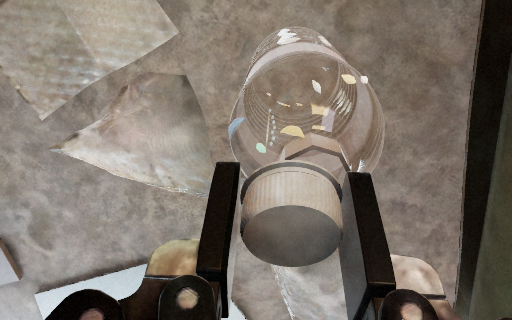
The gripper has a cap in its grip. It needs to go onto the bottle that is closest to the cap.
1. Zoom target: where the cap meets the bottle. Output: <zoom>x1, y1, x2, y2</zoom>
<zoom>170, 80, 390, 300</zoom>
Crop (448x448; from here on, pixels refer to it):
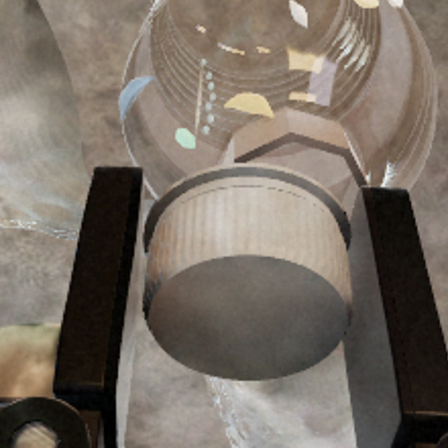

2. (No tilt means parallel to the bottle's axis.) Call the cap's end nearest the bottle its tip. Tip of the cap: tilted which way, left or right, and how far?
3.0° to the right

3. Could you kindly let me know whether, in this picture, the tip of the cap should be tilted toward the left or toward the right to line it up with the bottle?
The tip should be tilted toward the left.

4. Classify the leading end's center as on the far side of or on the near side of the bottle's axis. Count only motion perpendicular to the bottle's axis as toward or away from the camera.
Far side

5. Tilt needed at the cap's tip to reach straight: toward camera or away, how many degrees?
Away, 18.2°

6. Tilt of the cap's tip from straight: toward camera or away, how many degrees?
Toward, 18.2°

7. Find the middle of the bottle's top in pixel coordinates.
(295, 206)

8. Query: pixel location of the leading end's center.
(246, 239)

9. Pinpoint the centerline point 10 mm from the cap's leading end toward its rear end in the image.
(246, 290)

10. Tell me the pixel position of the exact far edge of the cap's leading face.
(257, 305)

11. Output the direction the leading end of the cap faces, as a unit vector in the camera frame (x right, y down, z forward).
[0.05, -0.65, 0.75]

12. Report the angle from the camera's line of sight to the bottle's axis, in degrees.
25.8

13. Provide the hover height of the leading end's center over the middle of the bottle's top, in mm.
7.1

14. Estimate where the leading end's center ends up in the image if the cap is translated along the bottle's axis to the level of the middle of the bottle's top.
(245, 217)

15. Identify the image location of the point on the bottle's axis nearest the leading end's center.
(298, 227)
